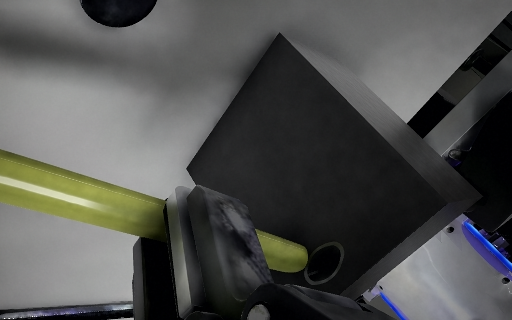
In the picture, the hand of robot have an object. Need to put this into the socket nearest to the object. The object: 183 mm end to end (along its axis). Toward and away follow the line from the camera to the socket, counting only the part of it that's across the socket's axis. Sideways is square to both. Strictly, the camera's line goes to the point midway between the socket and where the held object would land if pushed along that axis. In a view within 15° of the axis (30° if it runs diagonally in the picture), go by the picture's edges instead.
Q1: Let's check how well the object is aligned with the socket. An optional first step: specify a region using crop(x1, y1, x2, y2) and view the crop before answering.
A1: crop(240, 190, 370, 320)
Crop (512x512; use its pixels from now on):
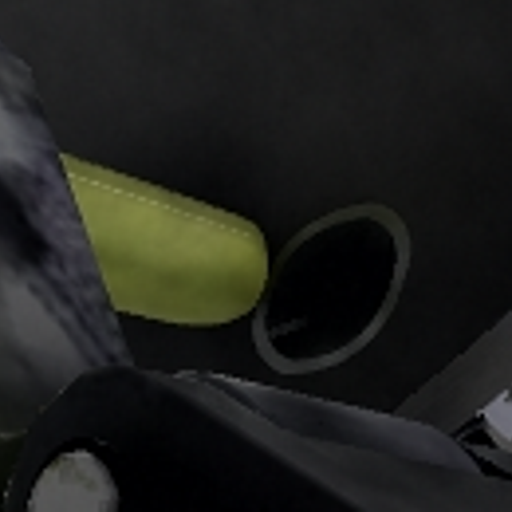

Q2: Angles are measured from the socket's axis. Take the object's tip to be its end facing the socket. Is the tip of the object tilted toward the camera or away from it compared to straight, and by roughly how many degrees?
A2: Toward the camera, 5°

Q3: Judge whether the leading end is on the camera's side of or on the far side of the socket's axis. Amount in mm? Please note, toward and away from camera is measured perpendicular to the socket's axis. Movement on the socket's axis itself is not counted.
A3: far side, 7.5 mm

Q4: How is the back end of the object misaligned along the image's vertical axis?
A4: Tilted up

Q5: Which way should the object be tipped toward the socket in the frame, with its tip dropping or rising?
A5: rising
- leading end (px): (239, 279)
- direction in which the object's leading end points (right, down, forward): [0.76, 0.34, 0.55]
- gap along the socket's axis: 2.0 mm
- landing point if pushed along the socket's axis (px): (251, 276)
